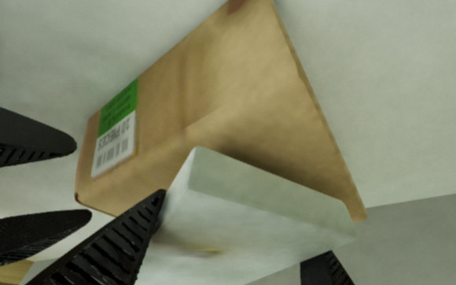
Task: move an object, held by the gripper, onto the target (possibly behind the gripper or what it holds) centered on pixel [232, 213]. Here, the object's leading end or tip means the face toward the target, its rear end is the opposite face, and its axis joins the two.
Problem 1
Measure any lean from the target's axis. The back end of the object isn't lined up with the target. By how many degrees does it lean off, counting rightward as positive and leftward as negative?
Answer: +2°
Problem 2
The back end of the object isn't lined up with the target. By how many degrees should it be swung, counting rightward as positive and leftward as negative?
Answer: -2°
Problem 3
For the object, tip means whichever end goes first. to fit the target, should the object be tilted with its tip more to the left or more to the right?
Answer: right
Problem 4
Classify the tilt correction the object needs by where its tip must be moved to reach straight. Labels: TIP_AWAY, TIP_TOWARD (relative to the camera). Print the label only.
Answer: TIP_TOWARD
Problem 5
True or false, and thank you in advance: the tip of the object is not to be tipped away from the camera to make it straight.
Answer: True
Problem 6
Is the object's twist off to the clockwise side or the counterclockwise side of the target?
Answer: counterclockwise
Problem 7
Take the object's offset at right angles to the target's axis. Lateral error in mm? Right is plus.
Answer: -17.4 mm
